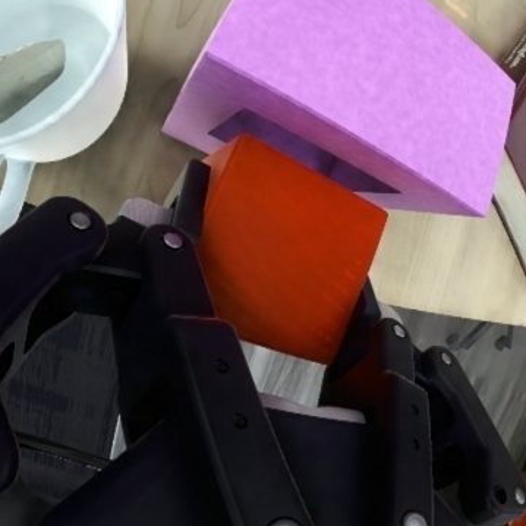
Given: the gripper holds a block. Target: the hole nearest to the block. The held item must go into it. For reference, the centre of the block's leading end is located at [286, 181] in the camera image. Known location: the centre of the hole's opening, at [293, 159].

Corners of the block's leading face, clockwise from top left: [201, 158], [245, 127], [391, 210], [311, 214]
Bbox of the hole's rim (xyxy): [205, 107, 404, 194]
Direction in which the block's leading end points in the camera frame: [0.37, -0.89, 0.27]
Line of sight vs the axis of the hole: 78°
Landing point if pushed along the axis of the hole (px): [294, 161]
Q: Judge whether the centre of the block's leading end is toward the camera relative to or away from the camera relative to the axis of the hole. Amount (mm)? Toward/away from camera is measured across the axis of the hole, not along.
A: Hard to tell from this view: somewhere between 5 mm toward and 6 mm away. I'd look again from closer, or from another side.
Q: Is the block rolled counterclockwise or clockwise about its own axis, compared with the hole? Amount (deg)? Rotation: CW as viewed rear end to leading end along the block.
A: 0°
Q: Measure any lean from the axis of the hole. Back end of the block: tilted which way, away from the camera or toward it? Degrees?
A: Toward the camera, 7°
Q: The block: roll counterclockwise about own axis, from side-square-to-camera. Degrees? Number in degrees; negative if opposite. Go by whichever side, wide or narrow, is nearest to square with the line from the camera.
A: -21
